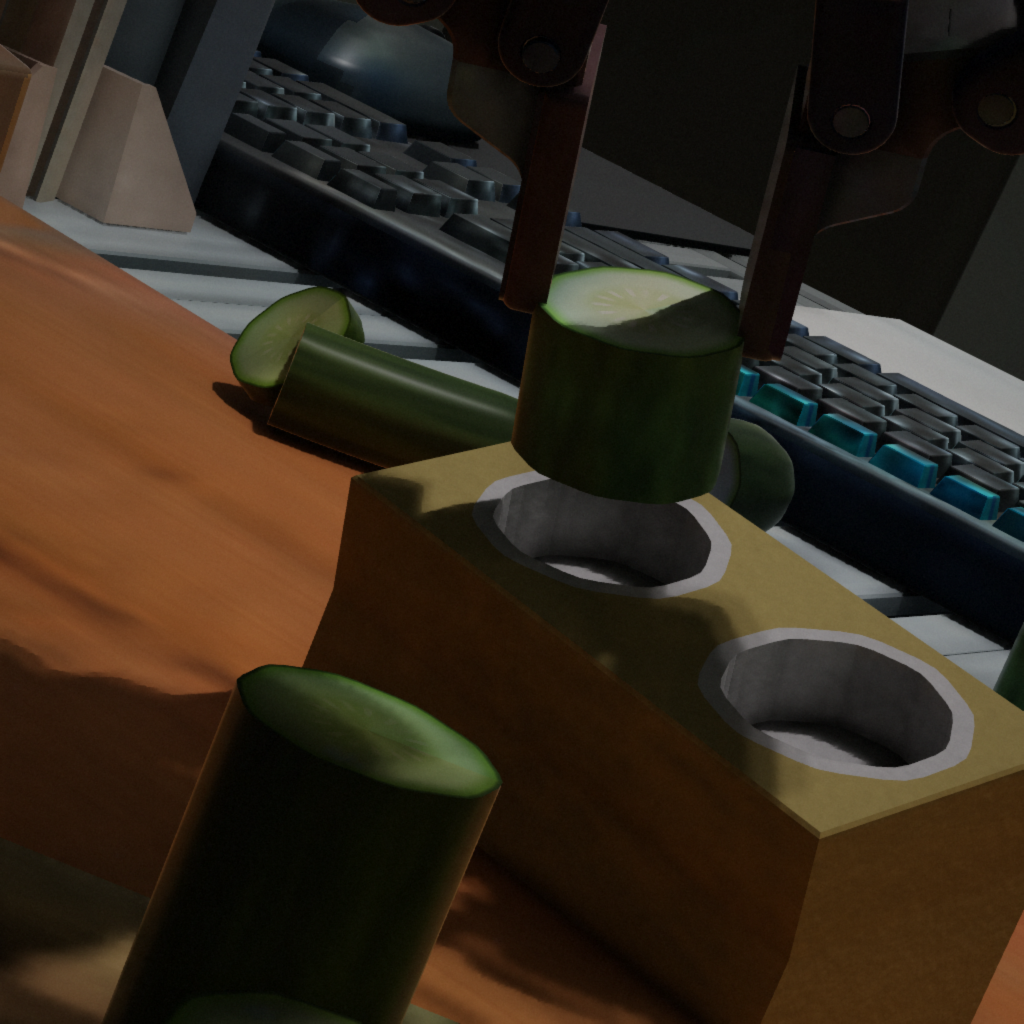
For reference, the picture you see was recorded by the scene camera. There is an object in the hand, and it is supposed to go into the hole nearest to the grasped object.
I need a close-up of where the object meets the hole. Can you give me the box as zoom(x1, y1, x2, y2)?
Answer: zoom(330, 180, 860, 710)
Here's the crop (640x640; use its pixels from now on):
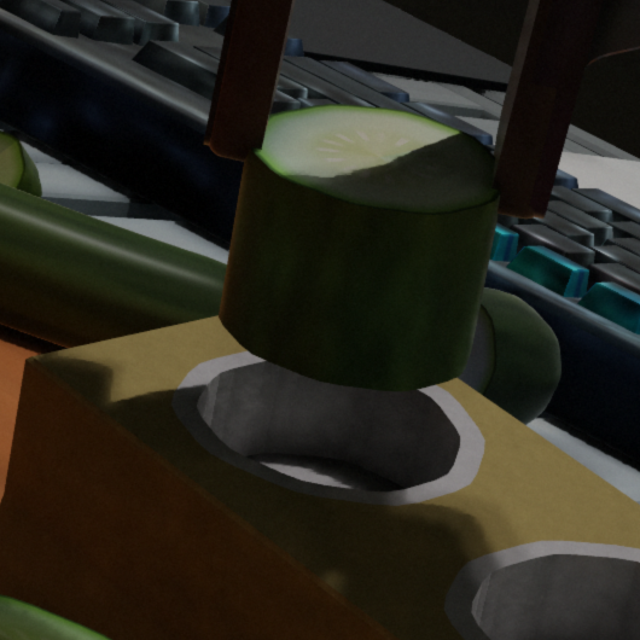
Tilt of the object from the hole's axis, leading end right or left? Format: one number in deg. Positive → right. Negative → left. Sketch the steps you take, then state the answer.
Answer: Leading end at (347, 330)
20 mm back along its center line: (375, 178)
If it were straight, that would be at (378, 180)
The difference has a component of 3.0 px left
At about 8.53 px/mm, that's 3.0 / 8.53 = 0.4 mm
Its tail end leans asin(0.4 / 20) = 1° that way, so its leading end points right
Answer: 1
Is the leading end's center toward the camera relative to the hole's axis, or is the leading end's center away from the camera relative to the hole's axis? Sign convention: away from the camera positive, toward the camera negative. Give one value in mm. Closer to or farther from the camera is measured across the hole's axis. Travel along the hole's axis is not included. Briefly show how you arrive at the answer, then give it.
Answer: Leading end at (347, 330), hole at (331, 422)
Gap along the axis ≈ 14.0 mm
Pushed straight in, it lands at (327, 431)
Its miss has a component of 10.3 px toward the camera
Scale that way ≈ 3.84 px/mm
Offset = 10.3 / 3.84 = 2.7 mm
Answer: -2.7
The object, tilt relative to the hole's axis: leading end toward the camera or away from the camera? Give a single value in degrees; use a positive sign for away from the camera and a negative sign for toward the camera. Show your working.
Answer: If it were straight, the object would be seen about 64° from end-on
It's seen about 65° from end-on
Its tail end leans 65 - 64 = 1° away from the camera, so its leading end points toward the camera
Answer: -1
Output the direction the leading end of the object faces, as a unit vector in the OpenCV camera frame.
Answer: [-0.15, 0.88, 0.45]
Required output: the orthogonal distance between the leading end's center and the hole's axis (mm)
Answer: 2.7 mm
